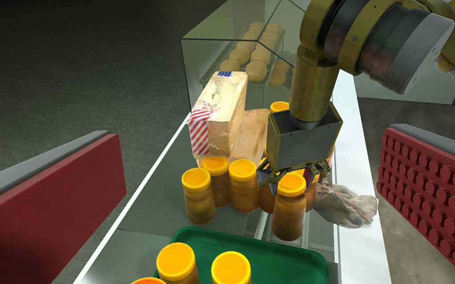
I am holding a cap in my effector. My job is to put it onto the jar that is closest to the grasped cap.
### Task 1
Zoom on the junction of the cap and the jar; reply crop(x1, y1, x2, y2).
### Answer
crop(250, 130, 350, 230)
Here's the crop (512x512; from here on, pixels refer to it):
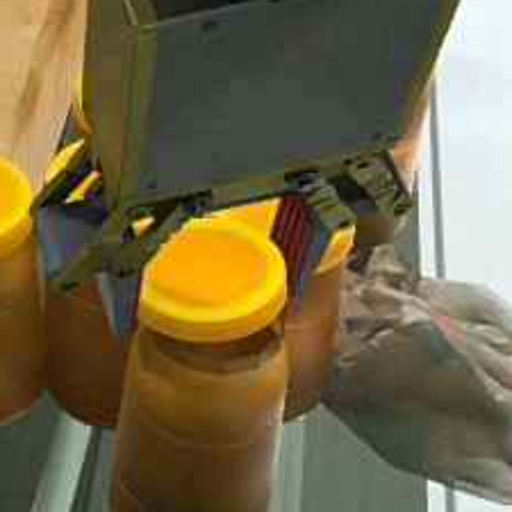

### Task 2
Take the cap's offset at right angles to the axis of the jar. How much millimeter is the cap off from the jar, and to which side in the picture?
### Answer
4.7 mm to the left

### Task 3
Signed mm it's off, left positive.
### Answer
4.7 mm

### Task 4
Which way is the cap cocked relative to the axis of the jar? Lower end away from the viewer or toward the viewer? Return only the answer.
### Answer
Toward

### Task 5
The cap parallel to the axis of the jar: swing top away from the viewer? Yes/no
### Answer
No

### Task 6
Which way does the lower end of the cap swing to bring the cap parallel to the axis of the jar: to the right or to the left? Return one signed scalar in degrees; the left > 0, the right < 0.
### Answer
+7

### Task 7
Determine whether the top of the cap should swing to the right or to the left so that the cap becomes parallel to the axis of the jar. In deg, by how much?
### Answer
7° right

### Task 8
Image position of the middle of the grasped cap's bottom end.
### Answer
[205, 287]

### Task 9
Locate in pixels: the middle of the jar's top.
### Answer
[215, 309]

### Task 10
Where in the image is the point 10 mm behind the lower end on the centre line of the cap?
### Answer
[204, 267]

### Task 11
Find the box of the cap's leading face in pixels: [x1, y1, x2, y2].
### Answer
[125, 238, 286, 341]

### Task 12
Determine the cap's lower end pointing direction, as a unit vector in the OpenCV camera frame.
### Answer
[0.15, 0.85, 0.51]

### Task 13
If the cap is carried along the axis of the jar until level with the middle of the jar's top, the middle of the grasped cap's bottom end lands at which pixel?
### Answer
[203, 302]
